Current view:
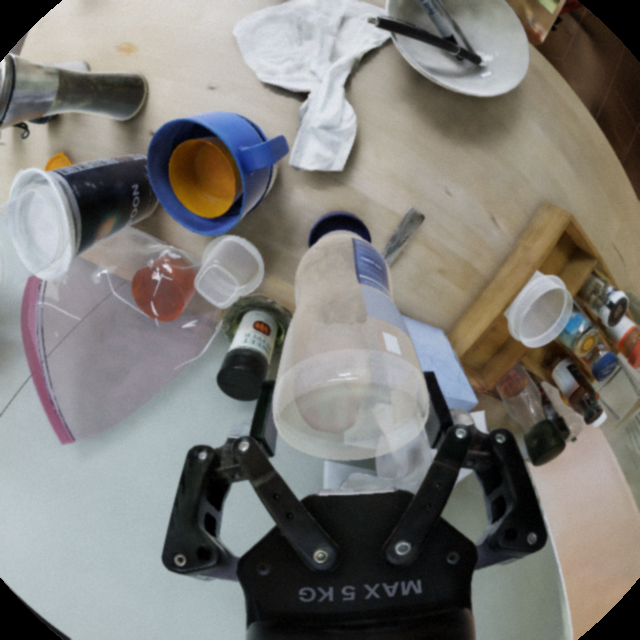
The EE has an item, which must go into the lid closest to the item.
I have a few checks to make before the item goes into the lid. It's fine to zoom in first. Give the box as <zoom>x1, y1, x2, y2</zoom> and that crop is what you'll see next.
<zoom>180, 120, 450, 390</zoom>
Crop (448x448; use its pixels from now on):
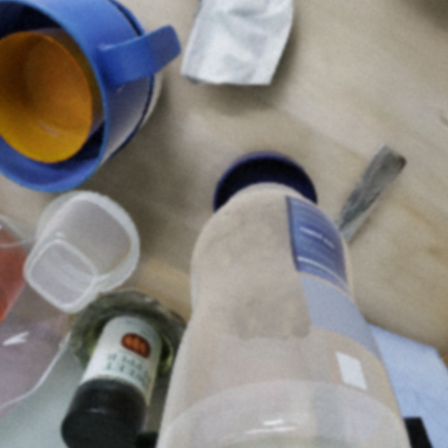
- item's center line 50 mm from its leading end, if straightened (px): (270, 262)
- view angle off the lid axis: 18°
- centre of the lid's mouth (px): (265, 206)
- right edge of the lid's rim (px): (314, 201)
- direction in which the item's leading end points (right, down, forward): [0.03, -0.61, 0.79]
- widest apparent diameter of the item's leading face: 97 px
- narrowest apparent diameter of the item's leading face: 87 px
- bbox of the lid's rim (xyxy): [216, 158, 314, 250]
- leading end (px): (267, 228)

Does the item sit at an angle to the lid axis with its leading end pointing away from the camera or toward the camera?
toward

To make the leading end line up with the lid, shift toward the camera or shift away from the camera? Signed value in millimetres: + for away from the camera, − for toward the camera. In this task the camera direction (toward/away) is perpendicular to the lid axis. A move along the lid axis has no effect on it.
-12.3

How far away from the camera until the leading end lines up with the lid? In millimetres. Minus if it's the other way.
-12.3
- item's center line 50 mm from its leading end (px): (270, 268)
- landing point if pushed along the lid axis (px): (267, 224)
